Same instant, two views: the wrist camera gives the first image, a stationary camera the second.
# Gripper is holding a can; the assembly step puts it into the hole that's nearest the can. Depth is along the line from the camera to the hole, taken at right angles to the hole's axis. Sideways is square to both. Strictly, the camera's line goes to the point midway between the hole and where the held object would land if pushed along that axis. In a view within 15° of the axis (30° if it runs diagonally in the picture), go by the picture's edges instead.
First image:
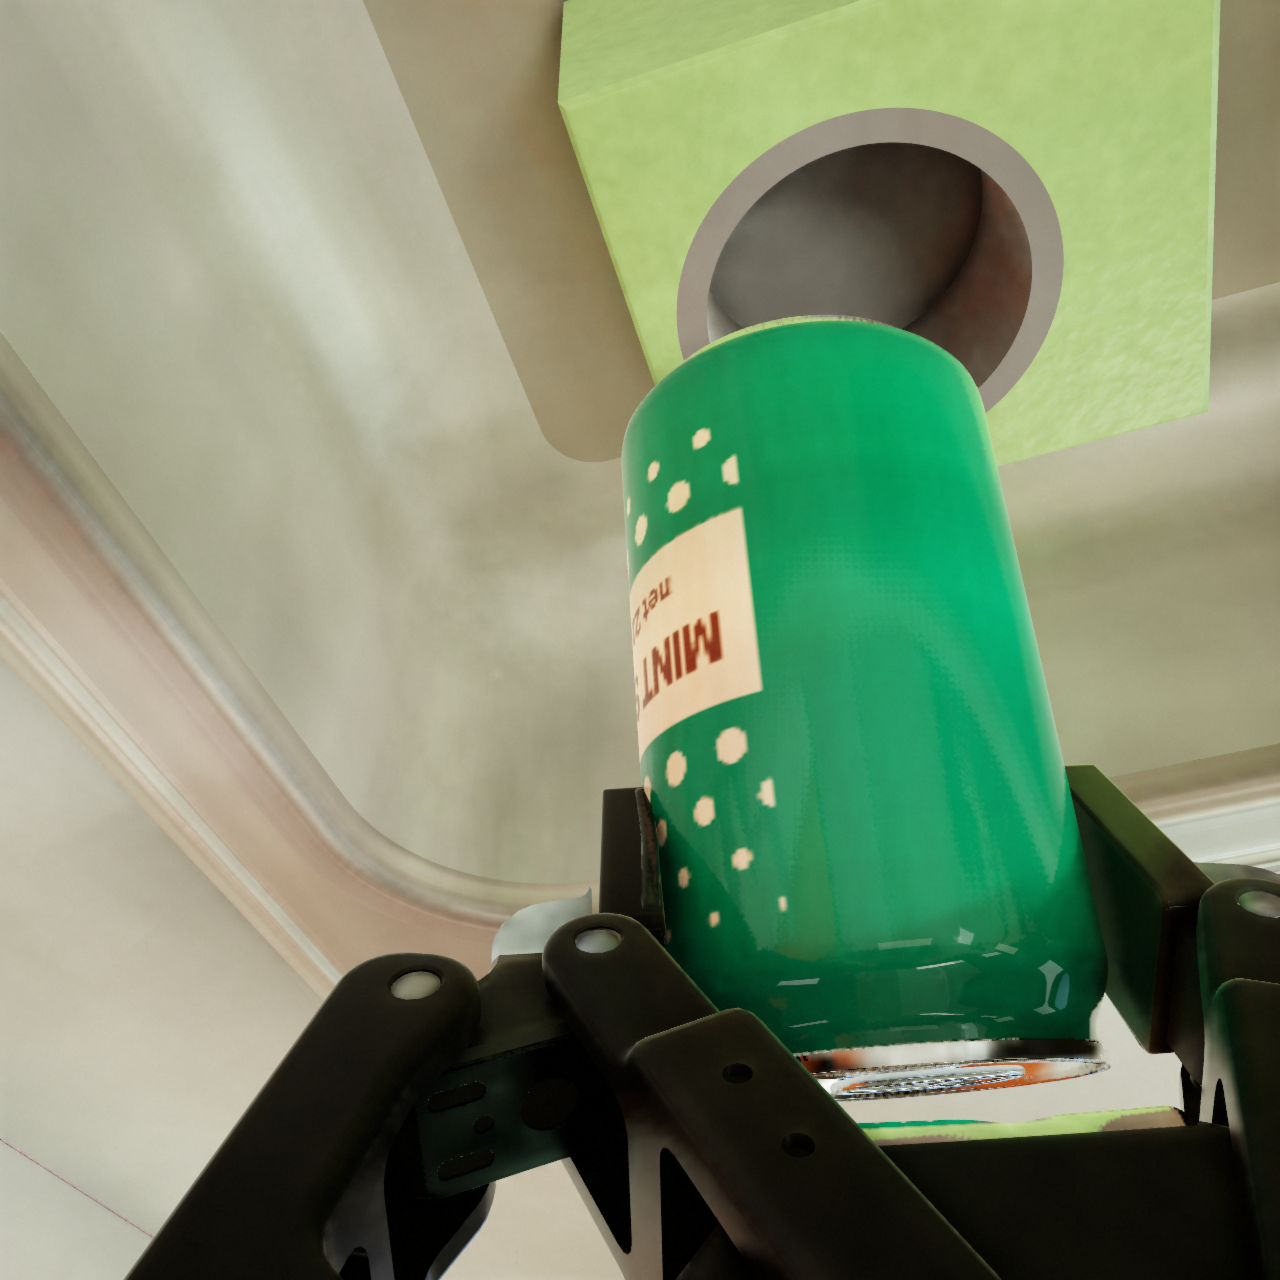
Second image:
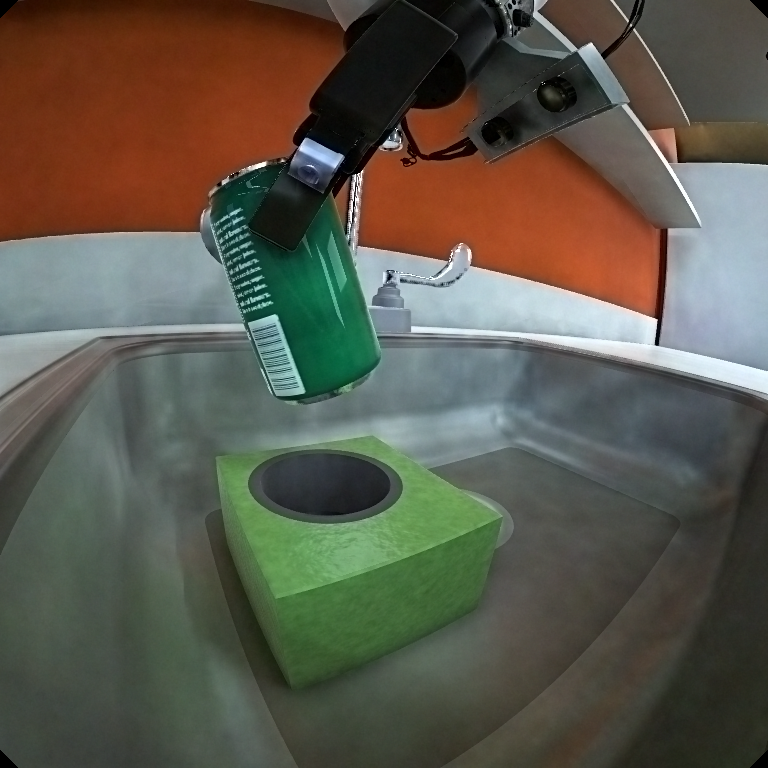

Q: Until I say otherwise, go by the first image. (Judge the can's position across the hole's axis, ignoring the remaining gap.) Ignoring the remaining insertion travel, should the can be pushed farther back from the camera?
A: Yes.
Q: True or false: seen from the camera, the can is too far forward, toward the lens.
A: True
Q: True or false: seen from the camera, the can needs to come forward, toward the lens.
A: False
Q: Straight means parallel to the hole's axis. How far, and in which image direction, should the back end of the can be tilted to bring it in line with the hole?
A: 5.7° to the right
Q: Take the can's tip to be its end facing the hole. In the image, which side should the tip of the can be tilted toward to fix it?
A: Left
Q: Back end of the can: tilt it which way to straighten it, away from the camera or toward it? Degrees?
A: Toward the camera, 21.1°
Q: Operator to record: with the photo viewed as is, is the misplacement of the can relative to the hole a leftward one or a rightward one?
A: Leftward
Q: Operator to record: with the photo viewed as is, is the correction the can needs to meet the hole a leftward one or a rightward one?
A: Rightward
